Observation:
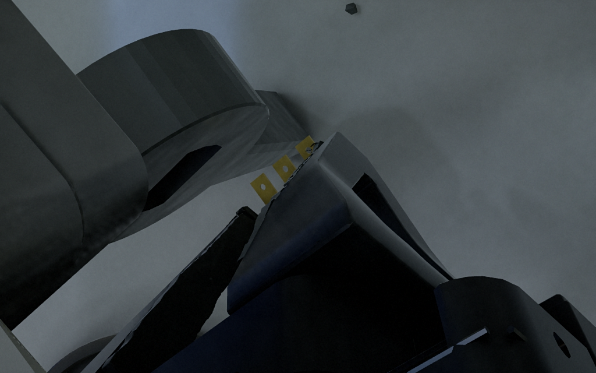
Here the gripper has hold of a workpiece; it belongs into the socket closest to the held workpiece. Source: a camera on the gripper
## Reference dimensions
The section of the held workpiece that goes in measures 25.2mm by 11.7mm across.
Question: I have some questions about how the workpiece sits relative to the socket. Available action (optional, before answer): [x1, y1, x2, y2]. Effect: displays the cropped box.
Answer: [90, 0, 450, 360]
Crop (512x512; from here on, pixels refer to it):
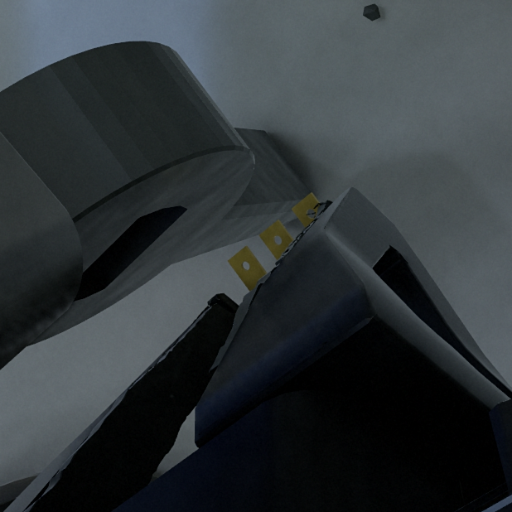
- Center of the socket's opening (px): (120, 256)
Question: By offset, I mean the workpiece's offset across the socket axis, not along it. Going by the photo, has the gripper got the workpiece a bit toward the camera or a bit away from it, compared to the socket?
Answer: A bit toward the camera, 6 mm.
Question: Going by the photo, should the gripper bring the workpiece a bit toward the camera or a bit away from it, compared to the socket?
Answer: A bit away from the camera, 6 mm.
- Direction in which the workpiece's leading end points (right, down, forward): [-0.59, -0.80, 0.06]
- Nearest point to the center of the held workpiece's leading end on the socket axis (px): (160, 312)
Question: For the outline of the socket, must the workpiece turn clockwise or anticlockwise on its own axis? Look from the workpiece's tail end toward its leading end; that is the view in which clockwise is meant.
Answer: Anticlockwise
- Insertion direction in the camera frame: [-0.59, -0.79, 0.14]
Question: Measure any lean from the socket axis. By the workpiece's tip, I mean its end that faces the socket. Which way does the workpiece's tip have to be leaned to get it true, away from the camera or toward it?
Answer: Away
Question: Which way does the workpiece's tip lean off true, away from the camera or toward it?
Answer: Toward
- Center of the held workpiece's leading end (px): (268, 227)
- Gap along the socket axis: 13 mm
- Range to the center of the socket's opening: 16.8 cm
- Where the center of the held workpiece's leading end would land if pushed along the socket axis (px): (226, 170)
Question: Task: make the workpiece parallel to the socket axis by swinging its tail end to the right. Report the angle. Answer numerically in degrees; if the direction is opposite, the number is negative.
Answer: -0.3
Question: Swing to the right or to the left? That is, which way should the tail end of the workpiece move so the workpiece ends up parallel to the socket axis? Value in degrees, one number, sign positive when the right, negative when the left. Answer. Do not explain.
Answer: -0.3
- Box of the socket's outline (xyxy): [52, 206, 187, 304]
